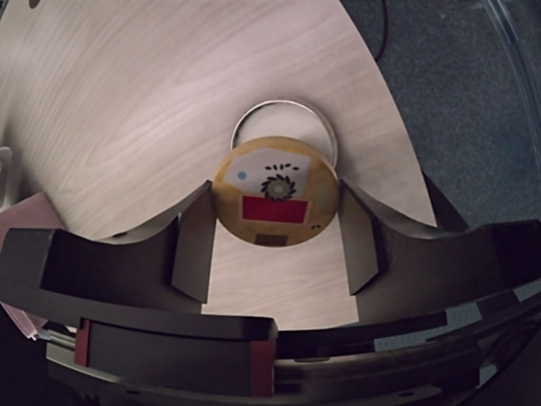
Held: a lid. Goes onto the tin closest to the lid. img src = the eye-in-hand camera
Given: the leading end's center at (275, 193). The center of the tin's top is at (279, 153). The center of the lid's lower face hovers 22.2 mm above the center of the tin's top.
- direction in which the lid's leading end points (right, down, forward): [0.02, -0.62, 0.78]
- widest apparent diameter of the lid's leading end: 125 px
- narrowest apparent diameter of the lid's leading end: 101 px
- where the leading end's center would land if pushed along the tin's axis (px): (283, 180)
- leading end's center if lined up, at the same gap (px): (270, 162)
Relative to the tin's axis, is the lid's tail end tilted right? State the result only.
yes
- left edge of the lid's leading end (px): (213, 196)
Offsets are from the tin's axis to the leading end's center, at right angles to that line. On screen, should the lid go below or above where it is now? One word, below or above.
above
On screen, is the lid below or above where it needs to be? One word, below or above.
below
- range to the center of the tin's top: 16.3 cm
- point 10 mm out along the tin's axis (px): (276, 157)
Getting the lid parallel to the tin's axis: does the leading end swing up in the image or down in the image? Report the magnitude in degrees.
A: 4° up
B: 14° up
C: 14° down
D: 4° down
C
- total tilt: 20°
